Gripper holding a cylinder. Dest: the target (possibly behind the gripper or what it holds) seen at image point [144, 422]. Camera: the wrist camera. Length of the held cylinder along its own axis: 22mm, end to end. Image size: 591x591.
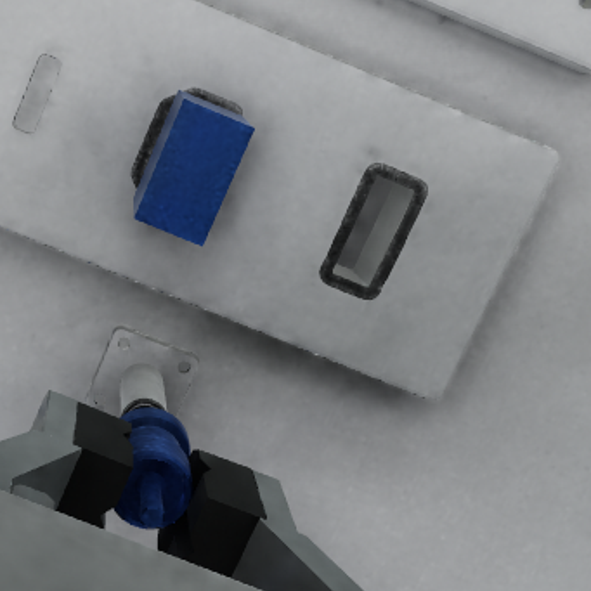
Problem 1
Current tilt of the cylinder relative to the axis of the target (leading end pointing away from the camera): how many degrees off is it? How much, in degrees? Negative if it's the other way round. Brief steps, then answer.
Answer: If it were straight, the cylinder would be seen about 28° from end-on
It's seen about 28° from end-on
Its tail end leans 28 - 28 = 0°
Answer: 0

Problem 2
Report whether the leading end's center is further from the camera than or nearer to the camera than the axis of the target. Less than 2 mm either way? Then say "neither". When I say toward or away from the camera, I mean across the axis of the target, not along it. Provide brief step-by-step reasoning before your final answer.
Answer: Leading end at (147, 444), target at (144, 422)
Gap along the axis ≈ 1.4 mm
Pushed straight on, it lands at (147, 440)
Its miss has a component of 17.9 px further from the camera
Scale that way ≈ 5.36 px/mm
Offset = 17.9 / 5.36 = 3.3 mm
Answer: further

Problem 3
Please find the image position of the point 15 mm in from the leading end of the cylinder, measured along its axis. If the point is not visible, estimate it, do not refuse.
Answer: (151, 492)

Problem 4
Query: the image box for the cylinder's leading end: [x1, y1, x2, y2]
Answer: [106, 406, 188, 482]

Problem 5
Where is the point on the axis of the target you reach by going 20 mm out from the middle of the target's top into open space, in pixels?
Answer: (148, 485)
